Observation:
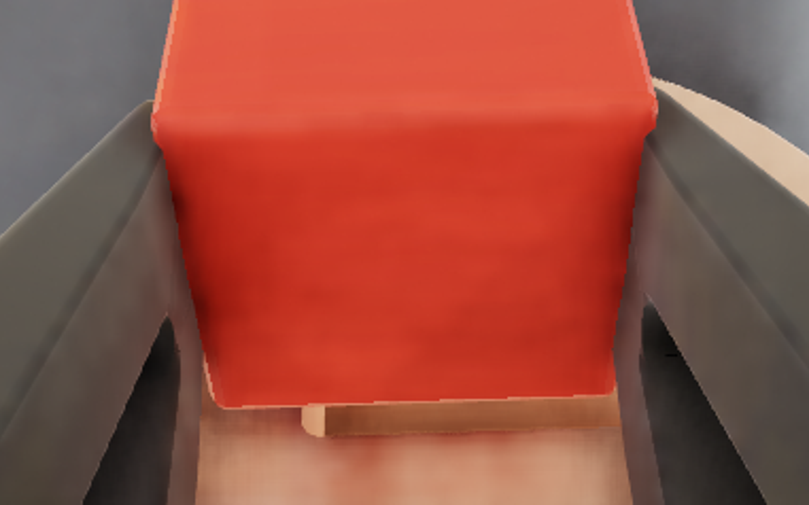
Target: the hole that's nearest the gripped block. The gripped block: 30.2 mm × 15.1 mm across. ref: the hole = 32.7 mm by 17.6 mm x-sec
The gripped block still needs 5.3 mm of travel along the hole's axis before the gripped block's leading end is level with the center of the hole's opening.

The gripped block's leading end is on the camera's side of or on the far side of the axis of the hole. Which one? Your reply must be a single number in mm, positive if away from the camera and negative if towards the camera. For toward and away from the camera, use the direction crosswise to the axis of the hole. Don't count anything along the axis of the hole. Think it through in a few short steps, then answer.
Leading end at (412, 328), hole at (502, 337)
Gap along the axis ≈ 5.3 mm
Pushed straight in, it lands at (414, 367)
Its miss has a component of 30.4 px towards the camera
Scale that way ≈ 10.16 px/mm
Offset = 30.4 / 10.16 = 3.0 mm
Answer: -3.0

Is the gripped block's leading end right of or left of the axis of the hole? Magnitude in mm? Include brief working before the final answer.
Leading end at (412, 328), hole at (502, 337)
Gap along the axis ≈ 5.3 mm
Pushed straight in, it lands at (414, 367)
Its miss has a component of 88.5 px left
Scale that way ≈ 12.22 px/mm
Offset = 88.5 / 12.22 = 7.2 mm
Answer: Left, 7.2 mm

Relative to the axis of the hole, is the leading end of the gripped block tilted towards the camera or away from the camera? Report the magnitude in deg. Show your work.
If it were straight, the gripped block would be seen about 37° from end-on
It's seen about 38° from end-on
Its tail end leans 38 - 37 = 1° away from the camera, so its leading end points towards the camera
Answer: Towards, 1°

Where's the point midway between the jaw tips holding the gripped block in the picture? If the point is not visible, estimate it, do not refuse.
(401, 162)

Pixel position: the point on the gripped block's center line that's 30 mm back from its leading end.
(401, 30)

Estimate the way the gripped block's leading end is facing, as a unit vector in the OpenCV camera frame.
[0.03, 0.75, 0.66]

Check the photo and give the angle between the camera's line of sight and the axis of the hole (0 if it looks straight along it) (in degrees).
36°

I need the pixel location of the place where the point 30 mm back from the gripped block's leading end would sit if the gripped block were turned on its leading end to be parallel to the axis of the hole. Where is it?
(397, 36)
